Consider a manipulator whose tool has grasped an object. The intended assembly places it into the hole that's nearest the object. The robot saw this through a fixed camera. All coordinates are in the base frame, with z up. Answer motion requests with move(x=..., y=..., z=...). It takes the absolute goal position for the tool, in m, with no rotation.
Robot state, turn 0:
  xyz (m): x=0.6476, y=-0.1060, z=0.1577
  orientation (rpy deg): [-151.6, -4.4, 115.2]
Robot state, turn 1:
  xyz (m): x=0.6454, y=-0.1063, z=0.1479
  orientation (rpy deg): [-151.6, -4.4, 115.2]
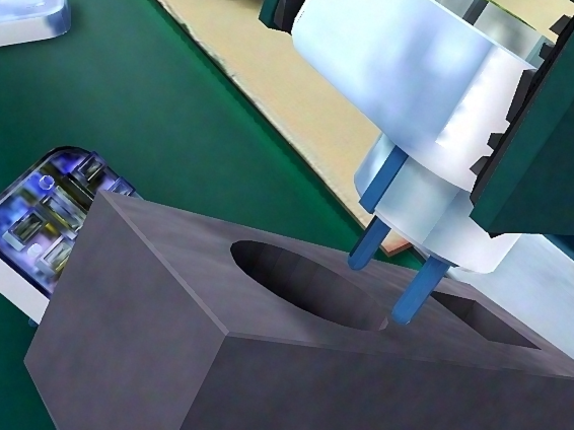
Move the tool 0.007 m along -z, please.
move(x=0.6454, y=-0.1063, z=0.1409)
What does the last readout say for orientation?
[-151.6, -4.4, 115.2]
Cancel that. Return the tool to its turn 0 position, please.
move(x=0.6476, y=-0.1060, z=0.1577)
